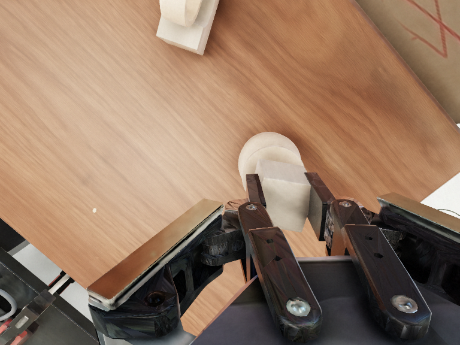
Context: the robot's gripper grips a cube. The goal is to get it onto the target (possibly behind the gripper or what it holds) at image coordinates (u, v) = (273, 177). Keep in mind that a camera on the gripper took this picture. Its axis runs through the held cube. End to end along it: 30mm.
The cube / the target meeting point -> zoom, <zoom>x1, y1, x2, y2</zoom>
<zoom>220, 130, 330, 240</zoom>
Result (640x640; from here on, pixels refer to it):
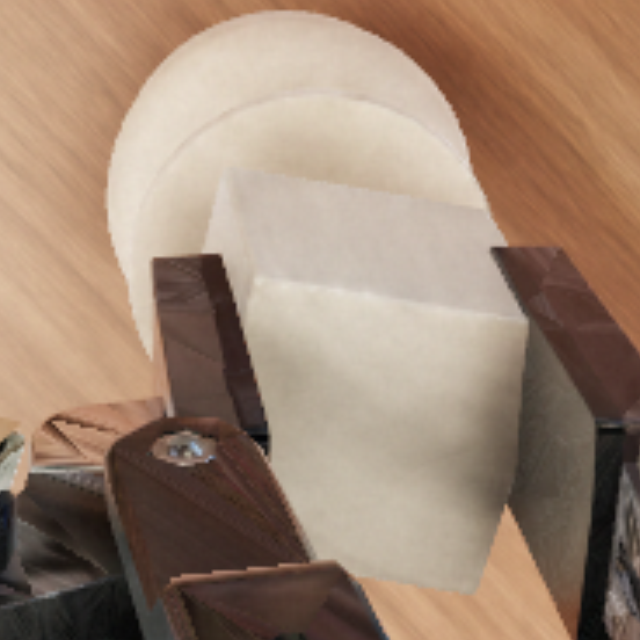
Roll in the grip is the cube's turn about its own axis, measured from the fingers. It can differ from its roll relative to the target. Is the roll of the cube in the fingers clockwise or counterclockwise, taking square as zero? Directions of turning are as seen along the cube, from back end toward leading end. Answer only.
clockwise
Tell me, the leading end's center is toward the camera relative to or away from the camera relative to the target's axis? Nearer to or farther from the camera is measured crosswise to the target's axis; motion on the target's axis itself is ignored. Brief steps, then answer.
Leading end at (322, 308), target at (313, 278)
Gap along the axis ≈ 5.2 mm
Pushed straight on, it lands at (318, 294)
Its miss has a component of 17.4 px away from the camera
Scale that way ≈ 8.73 px/mm
Offset = 17.4 / 8.73 = 2.0 mm
Final answer: away
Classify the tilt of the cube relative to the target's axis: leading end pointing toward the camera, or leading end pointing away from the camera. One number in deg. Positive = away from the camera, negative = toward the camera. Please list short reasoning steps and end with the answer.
If it were straight, the cube would be seen about 17° from end-on
It's seen about 25° from end-on
Its back end leans 25 - 17 = 8° away from the camera, so its leading end points toward the camera
Final answer: -8
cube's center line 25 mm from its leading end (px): (358, 417)
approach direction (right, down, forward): [0.06, -0.25, 0.97]
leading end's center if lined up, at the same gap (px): (317, 291)
